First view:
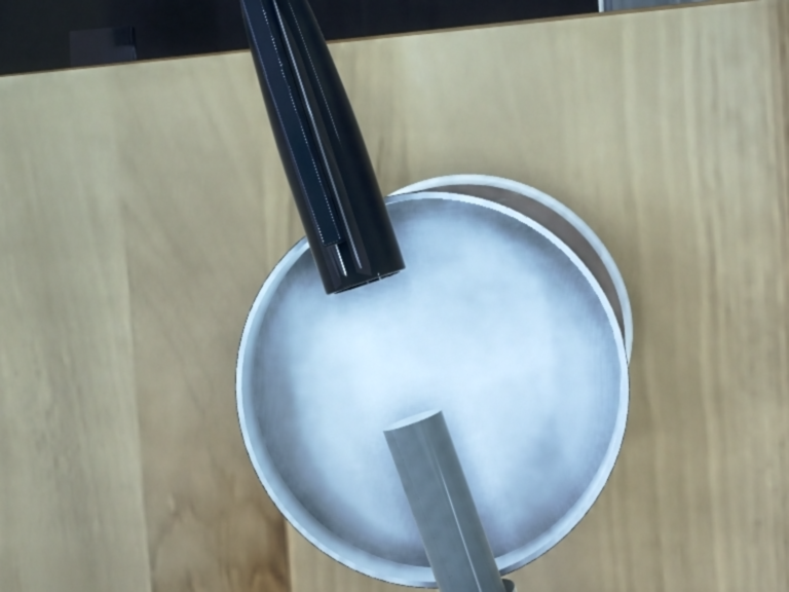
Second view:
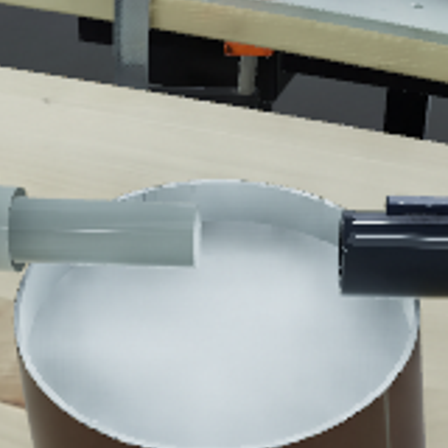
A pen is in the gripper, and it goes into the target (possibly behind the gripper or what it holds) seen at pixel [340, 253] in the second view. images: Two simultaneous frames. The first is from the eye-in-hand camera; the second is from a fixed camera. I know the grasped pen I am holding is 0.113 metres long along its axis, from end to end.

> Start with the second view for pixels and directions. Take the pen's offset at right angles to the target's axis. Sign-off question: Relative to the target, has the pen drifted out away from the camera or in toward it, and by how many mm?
In toward the camera, 1.7 mm
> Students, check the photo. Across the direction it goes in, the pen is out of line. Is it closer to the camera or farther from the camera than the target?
Closer
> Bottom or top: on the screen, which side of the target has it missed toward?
top
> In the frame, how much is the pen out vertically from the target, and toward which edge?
1.8 mm, toward the top edge
